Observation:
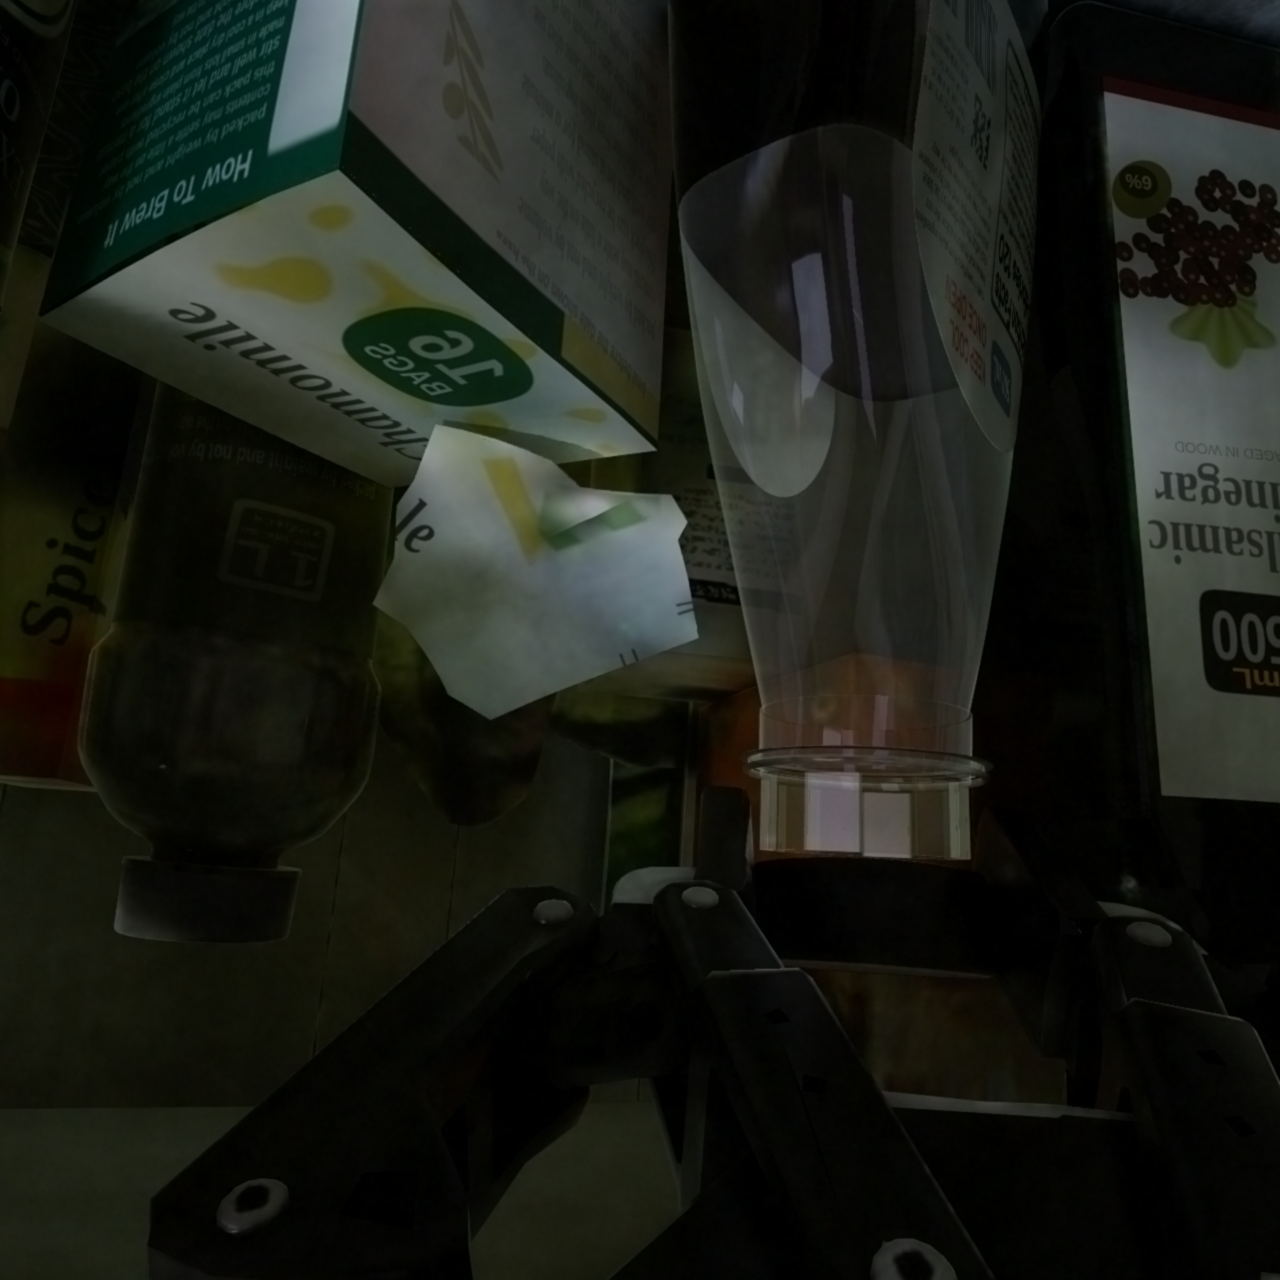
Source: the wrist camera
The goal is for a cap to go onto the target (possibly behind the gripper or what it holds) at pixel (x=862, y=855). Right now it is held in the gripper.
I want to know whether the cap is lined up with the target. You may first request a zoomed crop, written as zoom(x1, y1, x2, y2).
zoom(740, 770, 1130, 1160)
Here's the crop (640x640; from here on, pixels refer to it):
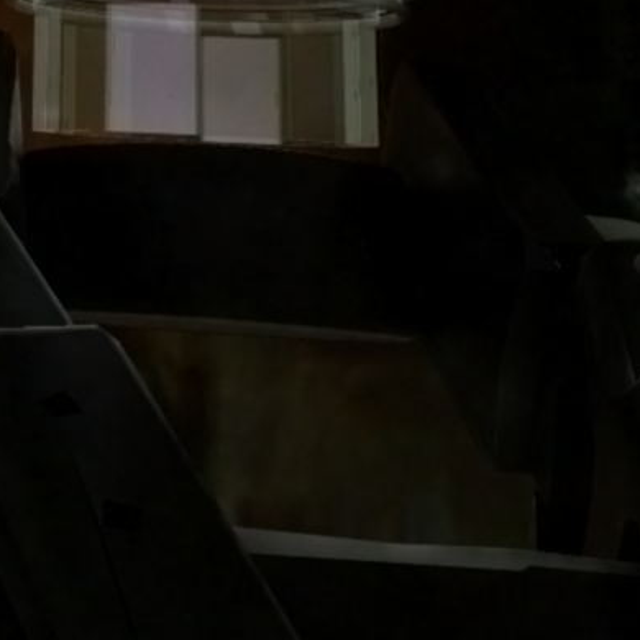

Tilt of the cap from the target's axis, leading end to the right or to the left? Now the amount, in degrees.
1.5 deg left

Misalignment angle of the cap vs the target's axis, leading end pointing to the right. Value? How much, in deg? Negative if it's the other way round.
-1.5

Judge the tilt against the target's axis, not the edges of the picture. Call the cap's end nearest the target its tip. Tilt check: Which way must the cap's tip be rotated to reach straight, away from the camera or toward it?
The tip must be rotated 6.4° toward the camera.

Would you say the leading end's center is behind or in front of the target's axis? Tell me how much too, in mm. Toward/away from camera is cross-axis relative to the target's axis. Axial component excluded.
Unclear from this view: probably between 15.0 mm in front and 13.0 mm behind. I'd look again from closer, or from another side.

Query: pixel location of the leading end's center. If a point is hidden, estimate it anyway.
(202, 167)

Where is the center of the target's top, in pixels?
(200, 140)

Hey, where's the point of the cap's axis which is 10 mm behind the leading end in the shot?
(204, 271)

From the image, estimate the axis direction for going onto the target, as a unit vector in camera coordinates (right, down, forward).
[0.06, -0.97, 0.23]

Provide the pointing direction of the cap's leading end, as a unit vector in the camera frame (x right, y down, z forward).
[0.06, -0.94, 0.34]

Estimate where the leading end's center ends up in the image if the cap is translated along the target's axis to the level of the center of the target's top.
(203, 141)
